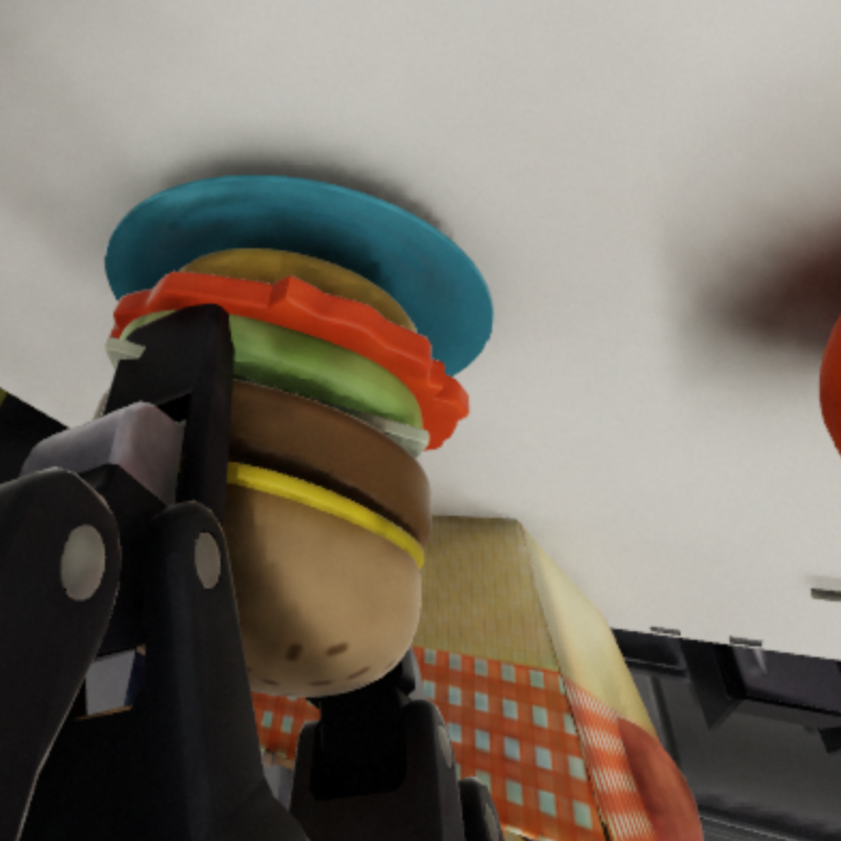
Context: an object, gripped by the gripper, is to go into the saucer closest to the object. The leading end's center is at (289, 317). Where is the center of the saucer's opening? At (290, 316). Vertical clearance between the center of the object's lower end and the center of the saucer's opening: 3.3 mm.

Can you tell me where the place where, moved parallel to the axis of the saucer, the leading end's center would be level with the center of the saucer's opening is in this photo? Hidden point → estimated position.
(292, 306)

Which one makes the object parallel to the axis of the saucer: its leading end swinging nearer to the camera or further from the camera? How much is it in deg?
Further, 0.7 degrees

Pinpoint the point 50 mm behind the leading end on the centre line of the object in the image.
(239, 562)

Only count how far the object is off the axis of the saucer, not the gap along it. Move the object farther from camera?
Yes

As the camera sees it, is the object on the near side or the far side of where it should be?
the near side

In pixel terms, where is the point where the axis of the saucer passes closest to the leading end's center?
(288, 328)
